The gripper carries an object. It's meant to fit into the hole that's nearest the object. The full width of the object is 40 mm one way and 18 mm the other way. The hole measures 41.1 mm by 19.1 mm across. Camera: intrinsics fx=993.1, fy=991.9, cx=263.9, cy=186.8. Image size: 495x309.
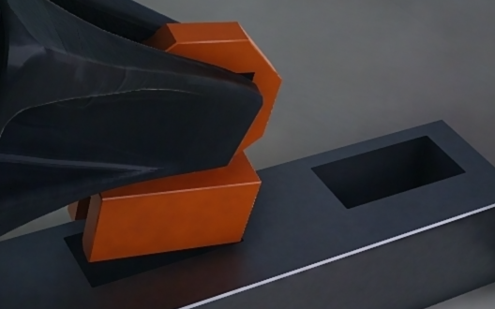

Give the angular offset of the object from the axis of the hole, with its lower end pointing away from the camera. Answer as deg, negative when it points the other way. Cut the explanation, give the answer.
3.0

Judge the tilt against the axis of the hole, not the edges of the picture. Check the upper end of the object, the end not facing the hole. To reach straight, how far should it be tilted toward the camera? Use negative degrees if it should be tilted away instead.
-3.0°

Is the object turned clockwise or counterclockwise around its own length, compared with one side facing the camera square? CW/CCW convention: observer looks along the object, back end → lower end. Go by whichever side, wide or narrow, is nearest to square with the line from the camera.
counterclockwise

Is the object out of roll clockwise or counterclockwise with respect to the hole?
clockwise

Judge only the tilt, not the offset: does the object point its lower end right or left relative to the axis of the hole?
left

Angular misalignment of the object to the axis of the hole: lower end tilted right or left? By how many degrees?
9.2° left
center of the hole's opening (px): (154, 239)
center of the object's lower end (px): (155, 226)
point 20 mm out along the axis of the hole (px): (157, 177)
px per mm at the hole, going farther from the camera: 2.7
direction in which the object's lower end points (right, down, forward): [-0.26, 0.72, 0.65]
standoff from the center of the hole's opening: 4.6 mm
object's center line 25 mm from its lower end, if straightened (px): (158, 146)
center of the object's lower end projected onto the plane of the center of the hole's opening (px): (154, 239)
